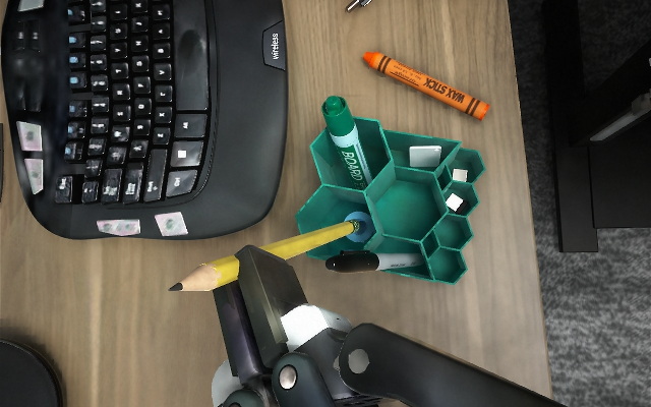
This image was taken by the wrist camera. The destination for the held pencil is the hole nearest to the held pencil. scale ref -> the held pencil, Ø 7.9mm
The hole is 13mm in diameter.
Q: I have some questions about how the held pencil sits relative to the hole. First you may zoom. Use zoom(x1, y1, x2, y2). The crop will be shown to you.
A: zoom(300, 170, 410, 280)
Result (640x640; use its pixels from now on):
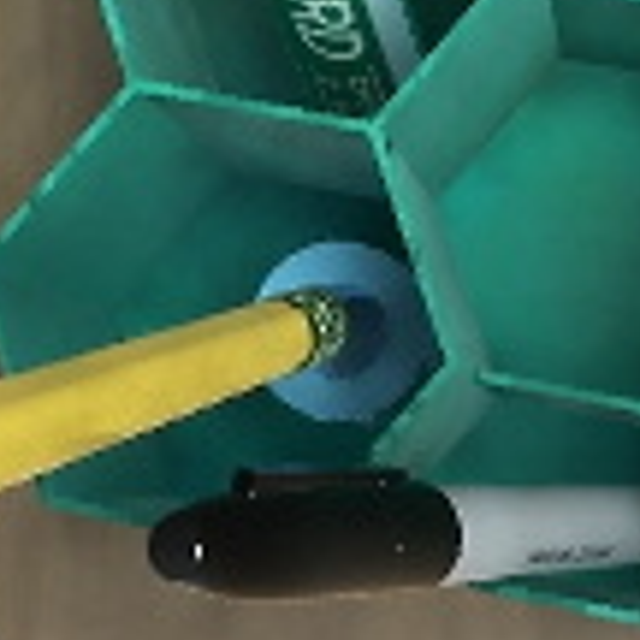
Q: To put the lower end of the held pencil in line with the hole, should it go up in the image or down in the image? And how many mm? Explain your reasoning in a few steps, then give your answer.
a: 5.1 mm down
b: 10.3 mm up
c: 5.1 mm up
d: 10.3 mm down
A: Leading end at [312, 324], hole at [339, 330]
Gap along the axis ≈ 91.3 mm
Pushed straight in, it lands at [398, 367]
Its miss has a component of 37.6 px down in the image
Scale that way ≈ 7.43 px/mm
Offset = 37.6 / 7.43 = 5.1 mm
Answer: c
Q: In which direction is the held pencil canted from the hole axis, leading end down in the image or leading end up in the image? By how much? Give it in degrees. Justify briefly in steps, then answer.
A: Leading end at [312, 324]
50 mm back along its center line: [169, 374]
If it were straight, that would be at [238, 286]
The difference has a component of 86.3 px down in the image
At about 11.84 px/mm, that's 86.3 / 11.84 = 7.3 mm
Its rear end leans asin(7.3 / 50) = 8° that way, so its leading end points up in the image
Answer: up, 8°
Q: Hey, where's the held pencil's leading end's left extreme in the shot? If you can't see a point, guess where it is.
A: [275, 324]
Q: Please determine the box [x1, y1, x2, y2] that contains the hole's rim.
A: [292, 282, 387, 378]
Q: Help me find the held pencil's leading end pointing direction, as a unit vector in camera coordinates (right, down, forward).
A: [0.30, -0.04, 0.95]
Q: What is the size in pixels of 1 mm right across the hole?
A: 7.4
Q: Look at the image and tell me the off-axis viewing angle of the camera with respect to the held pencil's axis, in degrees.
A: 15°
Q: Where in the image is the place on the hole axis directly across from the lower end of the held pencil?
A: [236, 275]
